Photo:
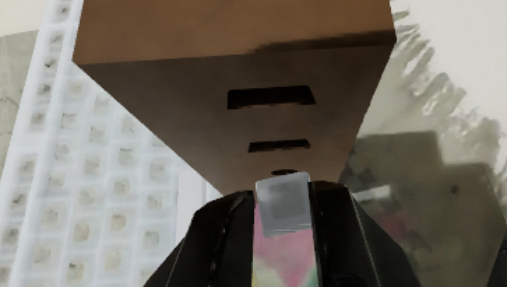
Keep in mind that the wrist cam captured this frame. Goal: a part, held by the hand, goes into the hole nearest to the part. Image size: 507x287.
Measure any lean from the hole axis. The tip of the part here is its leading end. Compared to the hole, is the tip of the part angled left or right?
Left.
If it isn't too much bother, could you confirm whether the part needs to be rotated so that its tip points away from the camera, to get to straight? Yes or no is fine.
No
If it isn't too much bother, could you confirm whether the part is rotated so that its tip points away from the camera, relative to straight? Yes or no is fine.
Yes
